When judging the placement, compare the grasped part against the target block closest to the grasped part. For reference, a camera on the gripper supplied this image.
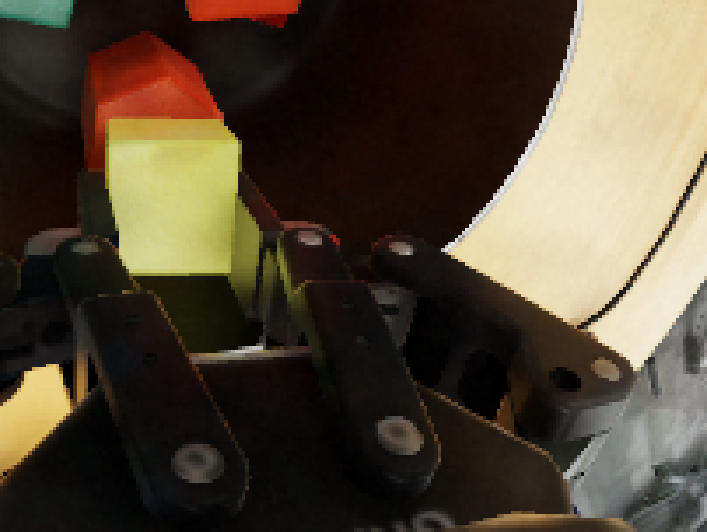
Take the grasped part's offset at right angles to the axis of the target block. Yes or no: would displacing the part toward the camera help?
Yes

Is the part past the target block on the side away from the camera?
Yes

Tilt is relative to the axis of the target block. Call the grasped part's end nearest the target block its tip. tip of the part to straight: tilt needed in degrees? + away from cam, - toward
-16°

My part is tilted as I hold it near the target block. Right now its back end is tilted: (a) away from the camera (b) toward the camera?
b
